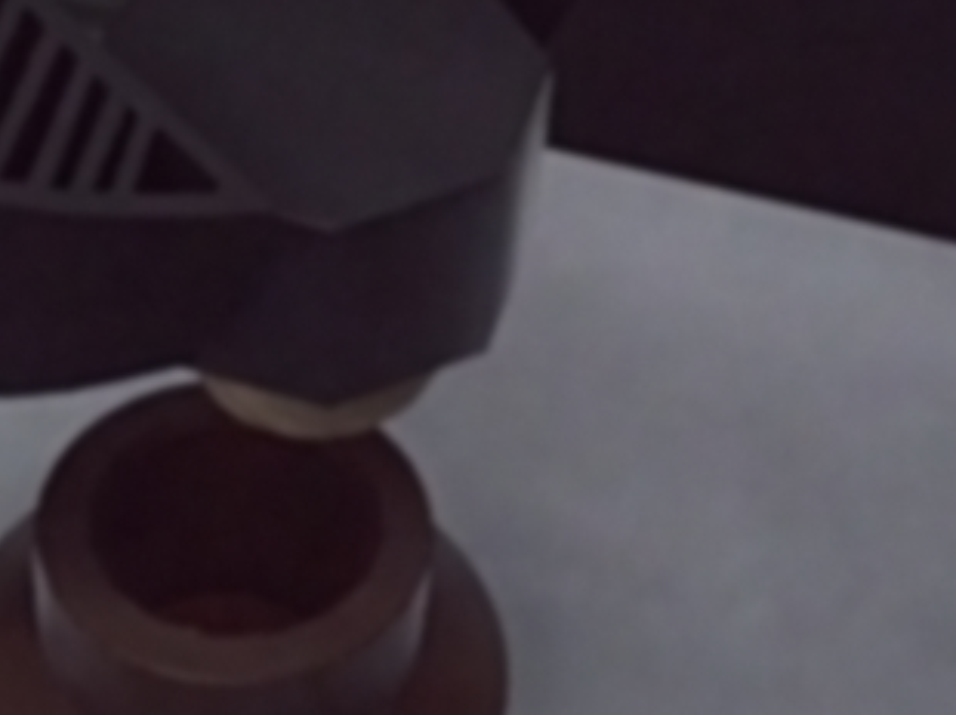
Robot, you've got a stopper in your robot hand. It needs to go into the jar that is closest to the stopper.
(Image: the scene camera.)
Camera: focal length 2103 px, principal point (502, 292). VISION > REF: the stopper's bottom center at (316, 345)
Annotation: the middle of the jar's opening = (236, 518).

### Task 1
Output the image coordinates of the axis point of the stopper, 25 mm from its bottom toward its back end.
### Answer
(319, 106)

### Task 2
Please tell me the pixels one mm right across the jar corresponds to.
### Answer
11.7

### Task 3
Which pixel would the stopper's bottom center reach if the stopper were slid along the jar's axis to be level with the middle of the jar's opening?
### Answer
(301, 529)

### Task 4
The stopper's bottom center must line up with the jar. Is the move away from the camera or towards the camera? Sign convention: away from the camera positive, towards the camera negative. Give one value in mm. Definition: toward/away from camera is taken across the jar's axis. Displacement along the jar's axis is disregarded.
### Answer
0.8

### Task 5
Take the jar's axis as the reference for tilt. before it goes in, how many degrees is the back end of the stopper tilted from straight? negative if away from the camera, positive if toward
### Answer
+3°

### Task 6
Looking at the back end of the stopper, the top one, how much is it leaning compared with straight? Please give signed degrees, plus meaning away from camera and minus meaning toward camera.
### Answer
-3°

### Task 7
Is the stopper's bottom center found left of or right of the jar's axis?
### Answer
Right

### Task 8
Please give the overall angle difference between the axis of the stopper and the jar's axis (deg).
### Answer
4°
